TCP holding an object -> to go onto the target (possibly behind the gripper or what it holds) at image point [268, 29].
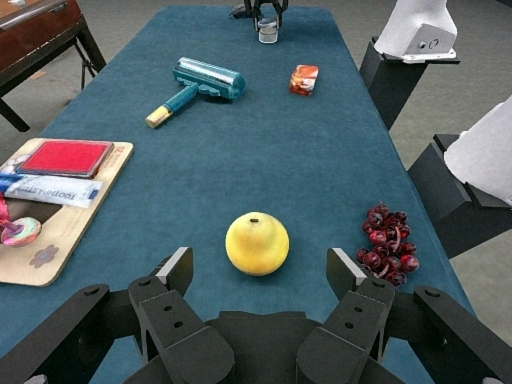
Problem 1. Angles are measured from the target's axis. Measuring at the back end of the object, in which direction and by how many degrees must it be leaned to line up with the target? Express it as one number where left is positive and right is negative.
-10°
